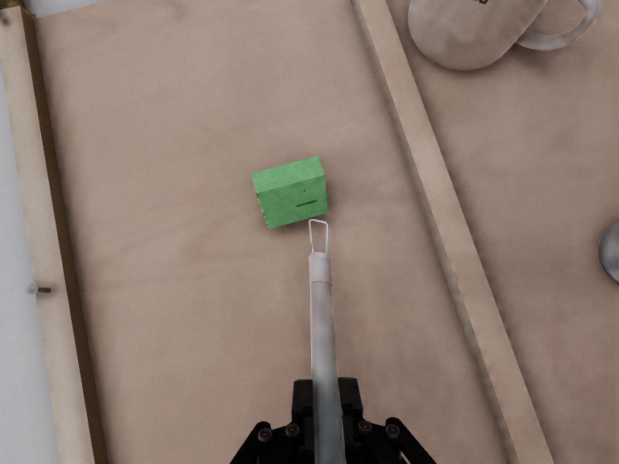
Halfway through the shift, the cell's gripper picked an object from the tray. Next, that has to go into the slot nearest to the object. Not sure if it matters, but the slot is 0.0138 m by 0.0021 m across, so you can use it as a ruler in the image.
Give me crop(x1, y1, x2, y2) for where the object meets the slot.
crop(280, 190, 380, 290)
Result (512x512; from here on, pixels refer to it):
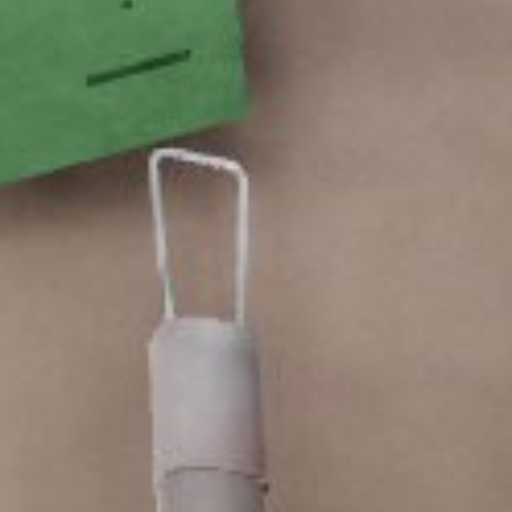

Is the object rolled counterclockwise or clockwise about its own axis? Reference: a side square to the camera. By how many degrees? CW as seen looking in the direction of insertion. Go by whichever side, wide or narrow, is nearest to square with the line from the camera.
clockwise, 20 degrees

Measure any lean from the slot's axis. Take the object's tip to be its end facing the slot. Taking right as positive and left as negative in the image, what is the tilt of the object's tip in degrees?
12°

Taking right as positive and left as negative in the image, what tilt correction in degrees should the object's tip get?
-12°

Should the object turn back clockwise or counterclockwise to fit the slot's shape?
counterclockwise

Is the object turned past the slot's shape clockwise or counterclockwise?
clockwise

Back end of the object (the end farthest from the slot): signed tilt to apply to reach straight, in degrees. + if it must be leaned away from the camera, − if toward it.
9°

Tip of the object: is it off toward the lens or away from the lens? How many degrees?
Away from the lens, 9°
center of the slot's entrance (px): [139, 68]
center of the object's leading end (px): [197, 154]
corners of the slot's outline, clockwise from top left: [85, 77], [191, 48], [192, 58], [87, 87]
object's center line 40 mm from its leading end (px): [209, 428]
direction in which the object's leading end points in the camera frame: [-0.02, -0.77, 0.64]
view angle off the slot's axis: 53 degrees
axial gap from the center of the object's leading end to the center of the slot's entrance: 14.4 mm
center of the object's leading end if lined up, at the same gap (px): [169, 158]
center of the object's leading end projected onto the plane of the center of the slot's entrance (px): [166, 64]
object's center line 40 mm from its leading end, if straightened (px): [294, 437]
